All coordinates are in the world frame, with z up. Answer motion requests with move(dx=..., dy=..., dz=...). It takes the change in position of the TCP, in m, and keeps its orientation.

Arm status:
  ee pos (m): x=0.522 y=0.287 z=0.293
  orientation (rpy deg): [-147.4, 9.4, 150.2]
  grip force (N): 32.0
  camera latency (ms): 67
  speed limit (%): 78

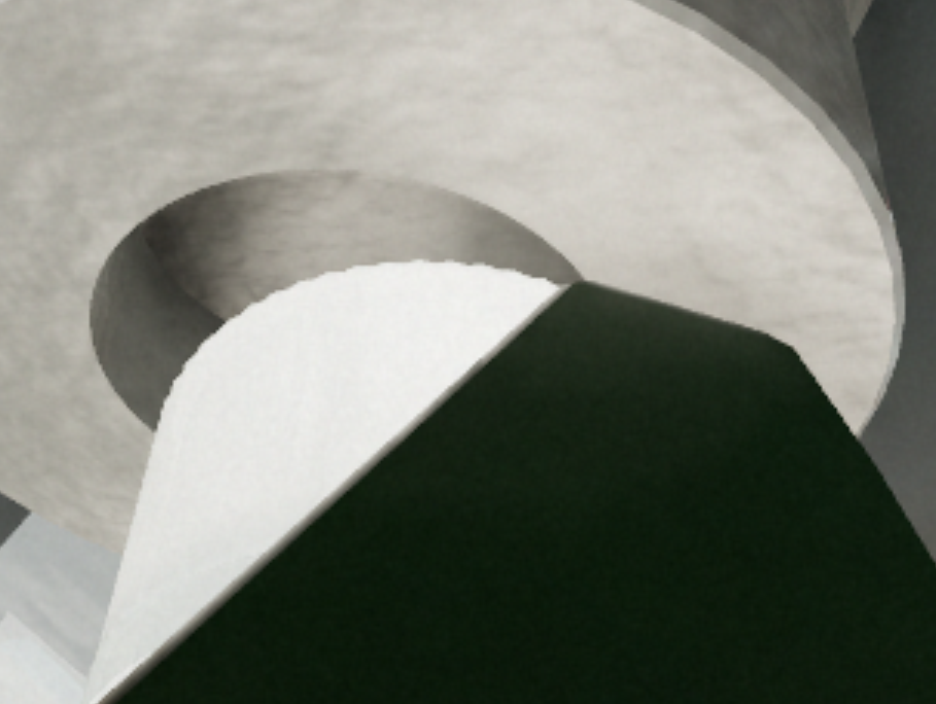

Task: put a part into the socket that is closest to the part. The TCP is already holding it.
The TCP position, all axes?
x=0.522 y=0.287 z=0.293

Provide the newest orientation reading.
[-147.4, 9.4, 150.2]
